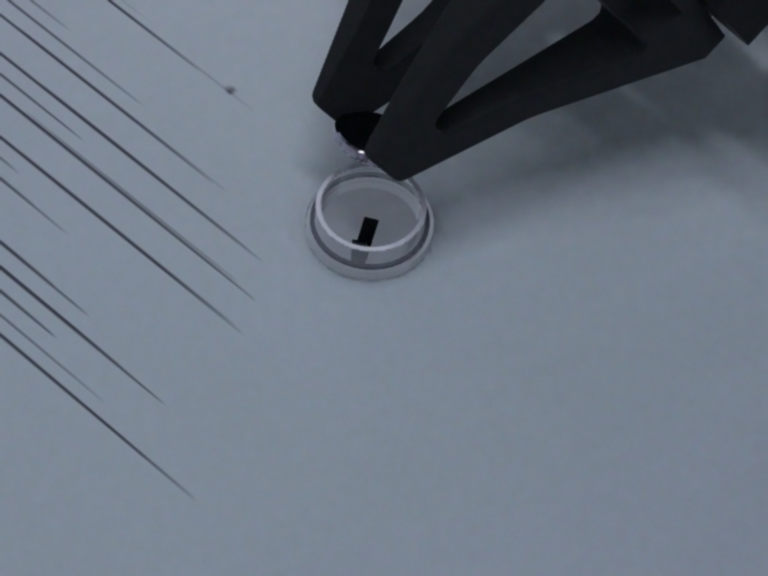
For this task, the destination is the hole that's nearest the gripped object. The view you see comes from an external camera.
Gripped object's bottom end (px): (374, 146)
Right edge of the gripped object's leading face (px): (417, 158)
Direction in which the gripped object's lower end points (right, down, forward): [-0.28, 0.80, 0.52]
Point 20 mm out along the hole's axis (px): (375, 152)
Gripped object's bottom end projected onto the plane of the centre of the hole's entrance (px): (370, 205)
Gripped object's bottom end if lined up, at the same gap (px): (375, 147)
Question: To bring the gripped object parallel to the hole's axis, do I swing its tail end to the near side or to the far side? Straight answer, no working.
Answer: Near side
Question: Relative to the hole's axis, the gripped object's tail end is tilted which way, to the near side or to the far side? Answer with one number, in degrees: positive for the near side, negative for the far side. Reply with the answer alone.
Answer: -22.0
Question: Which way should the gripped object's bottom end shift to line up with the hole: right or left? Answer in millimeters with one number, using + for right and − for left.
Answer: 0.2
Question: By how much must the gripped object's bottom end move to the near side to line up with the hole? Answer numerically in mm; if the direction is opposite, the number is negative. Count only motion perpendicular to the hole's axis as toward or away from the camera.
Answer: 0.1
